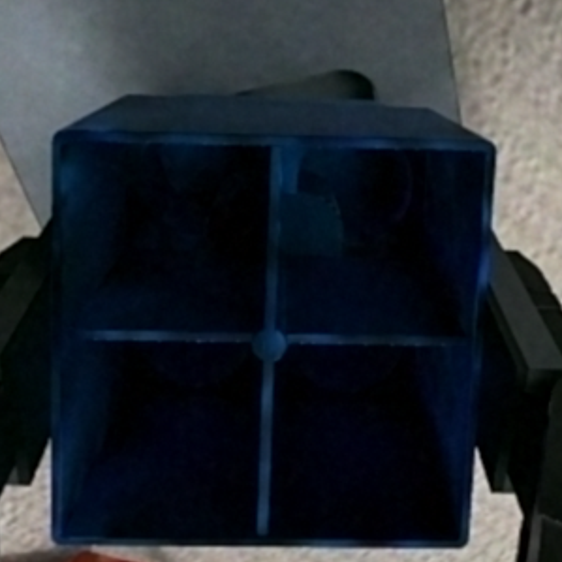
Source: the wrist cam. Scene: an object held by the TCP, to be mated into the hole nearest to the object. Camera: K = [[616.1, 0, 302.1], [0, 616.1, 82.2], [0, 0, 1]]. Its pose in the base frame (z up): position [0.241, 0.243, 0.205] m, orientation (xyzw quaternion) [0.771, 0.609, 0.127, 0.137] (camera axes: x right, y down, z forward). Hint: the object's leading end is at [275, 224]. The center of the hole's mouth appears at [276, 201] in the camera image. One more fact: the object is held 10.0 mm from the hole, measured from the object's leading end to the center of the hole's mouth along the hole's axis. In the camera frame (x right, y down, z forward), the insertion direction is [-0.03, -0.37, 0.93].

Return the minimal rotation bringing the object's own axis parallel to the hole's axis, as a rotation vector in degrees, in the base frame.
[4, 16, 0]

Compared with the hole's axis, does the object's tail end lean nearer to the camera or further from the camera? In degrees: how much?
16° nearer

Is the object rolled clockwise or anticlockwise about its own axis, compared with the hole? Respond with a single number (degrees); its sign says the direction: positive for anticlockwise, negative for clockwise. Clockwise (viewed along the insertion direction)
-16

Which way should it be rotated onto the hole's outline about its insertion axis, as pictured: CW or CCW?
CCW

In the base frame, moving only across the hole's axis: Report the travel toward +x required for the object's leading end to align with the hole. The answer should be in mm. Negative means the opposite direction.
-0.1

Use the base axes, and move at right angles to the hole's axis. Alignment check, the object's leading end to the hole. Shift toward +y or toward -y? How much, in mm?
0.3 mm +y

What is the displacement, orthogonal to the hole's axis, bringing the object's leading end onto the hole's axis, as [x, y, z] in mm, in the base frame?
[-0.1, 0.3, 0.0]
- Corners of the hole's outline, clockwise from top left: [120, 118], [372, 61], [414, 274], [196, 319]
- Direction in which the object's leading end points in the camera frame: [-0.03, -0.09, 1.00]
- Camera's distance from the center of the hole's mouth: 15.8 cm
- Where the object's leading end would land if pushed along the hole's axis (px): [275, 201]
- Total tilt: 16°
